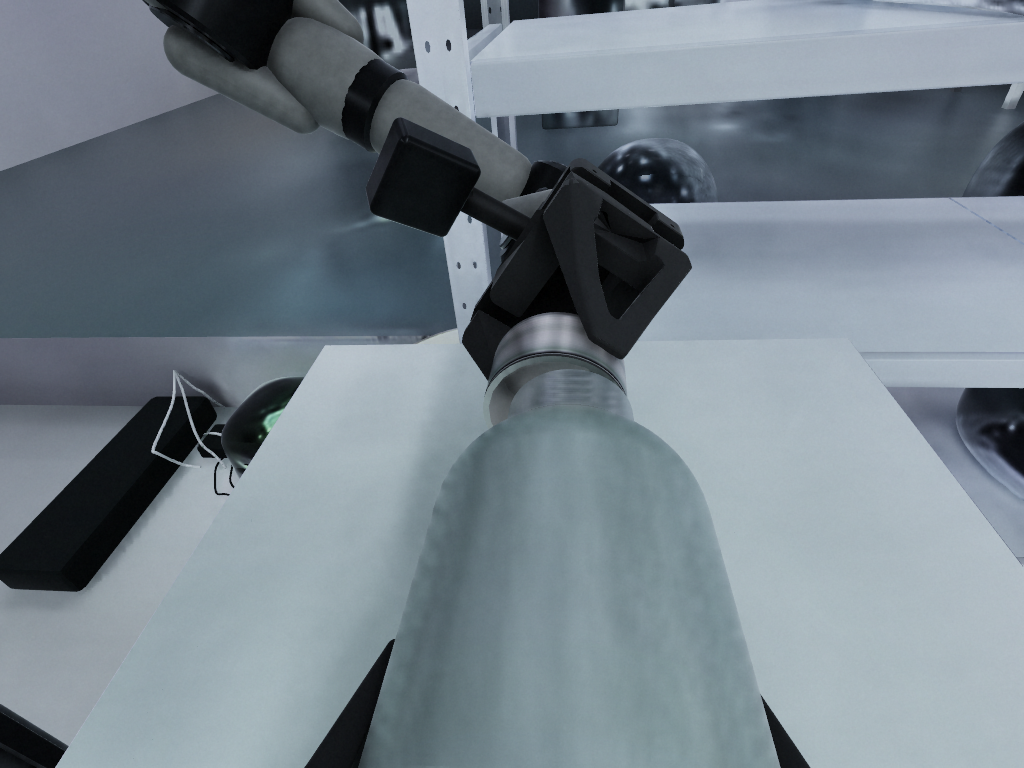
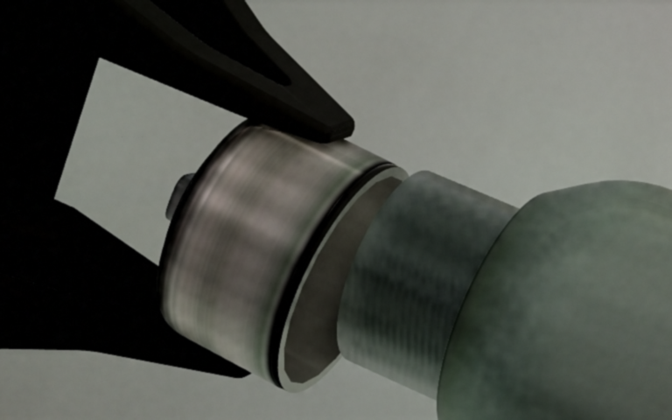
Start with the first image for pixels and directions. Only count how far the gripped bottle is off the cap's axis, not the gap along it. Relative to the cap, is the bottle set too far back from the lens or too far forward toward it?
Too far forward toward the lens, 3.8 mm.
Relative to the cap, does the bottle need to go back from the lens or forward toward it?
Back from the lens, 3.8 mm.
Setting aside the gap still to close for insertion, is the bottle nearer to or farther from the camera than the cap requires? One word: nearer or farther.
nearer
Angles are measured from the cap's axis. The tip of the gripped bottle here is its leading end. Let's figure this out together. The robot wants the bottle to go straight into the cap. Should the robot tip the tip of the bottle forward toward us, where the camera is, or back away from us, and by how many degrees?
Forward toward us, 4 degrees.
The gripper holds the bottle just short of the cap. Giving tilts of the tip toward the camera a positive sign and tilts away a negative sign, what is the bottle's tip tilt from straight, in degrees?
-4°
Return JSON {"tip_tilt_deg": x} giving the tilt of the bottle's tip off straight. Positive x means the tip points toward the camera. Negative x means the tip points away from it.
{"tip_tilt_deg": -4}
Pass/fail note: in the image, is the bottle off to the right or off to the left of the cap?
Off to the right
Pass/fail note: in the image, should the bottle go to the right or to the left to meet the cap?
To the left
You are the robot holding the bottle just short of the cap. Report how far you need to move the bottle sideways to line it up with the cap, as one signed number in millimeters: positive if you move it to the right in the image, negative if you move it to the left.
-5.4 mm
